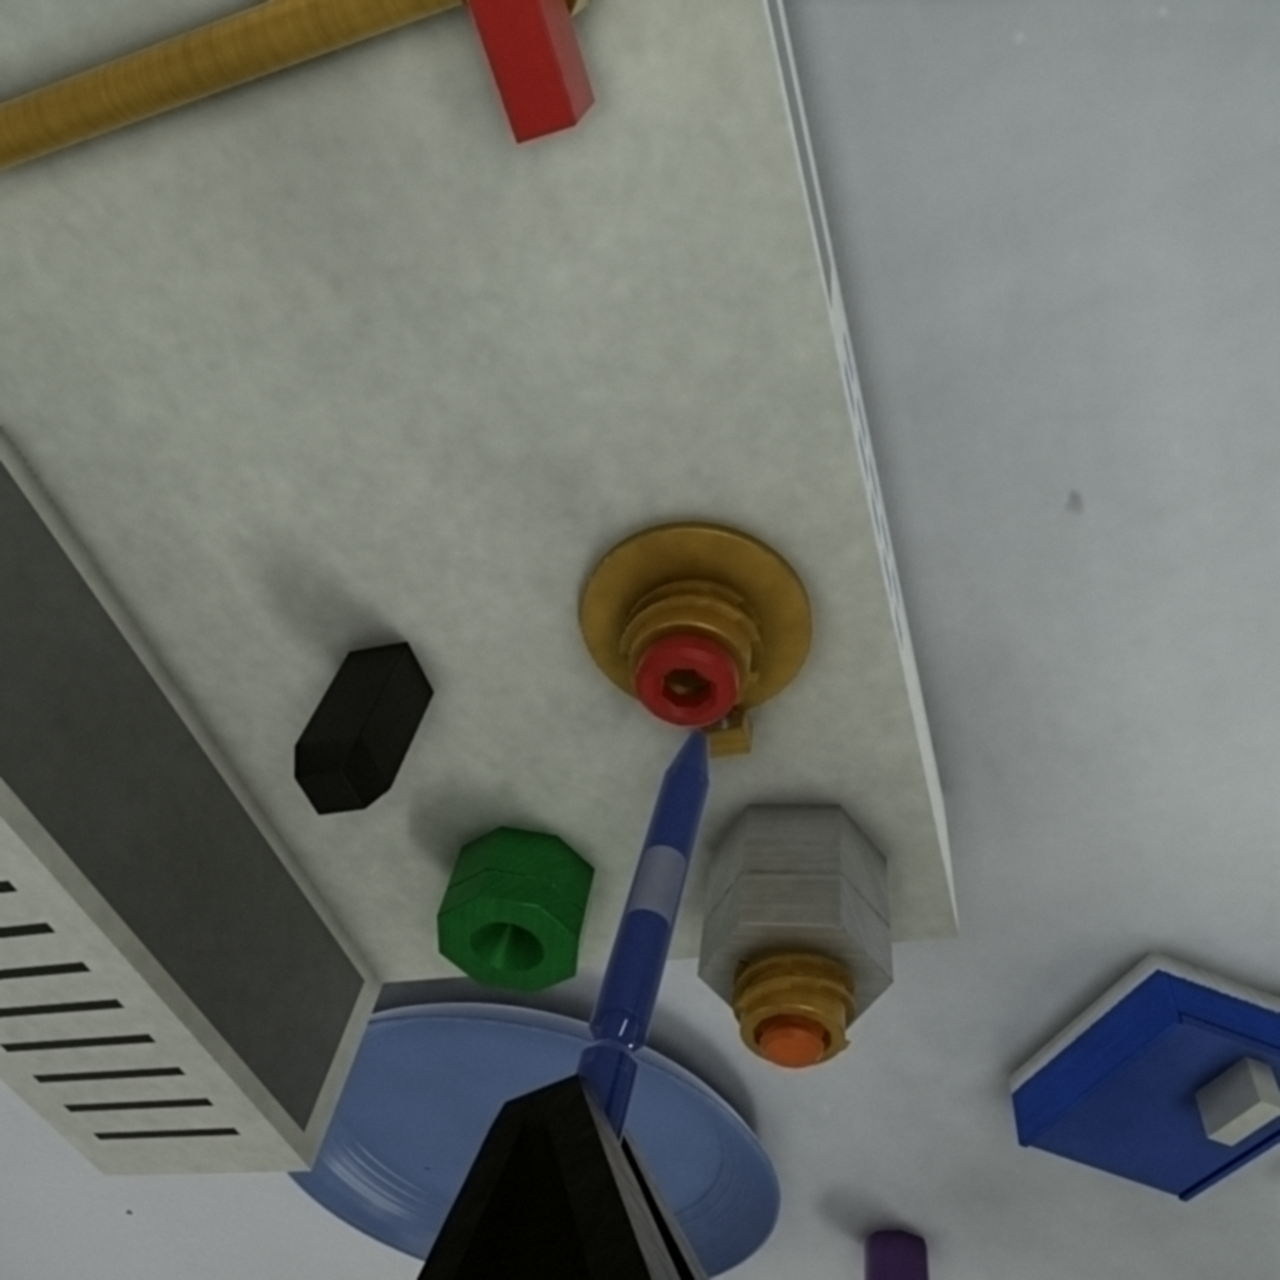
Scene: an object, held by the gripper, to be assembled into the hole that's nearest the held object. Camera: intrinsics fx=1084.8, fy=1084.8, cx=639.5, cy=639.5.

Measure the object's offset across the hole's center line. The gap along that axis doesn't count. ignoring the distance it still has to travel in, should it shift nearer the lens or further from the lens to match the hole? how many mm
nearer the lens, 2 mm
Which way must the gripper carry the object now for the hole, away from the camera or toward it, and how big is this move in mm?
Toward the camera, 2 mm.
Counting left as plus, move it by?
3 mm
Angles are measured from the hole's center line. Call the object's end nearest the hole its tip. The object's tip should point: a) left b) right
a
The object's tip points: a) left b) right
b
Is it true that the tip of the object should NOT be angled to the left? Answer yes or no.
no
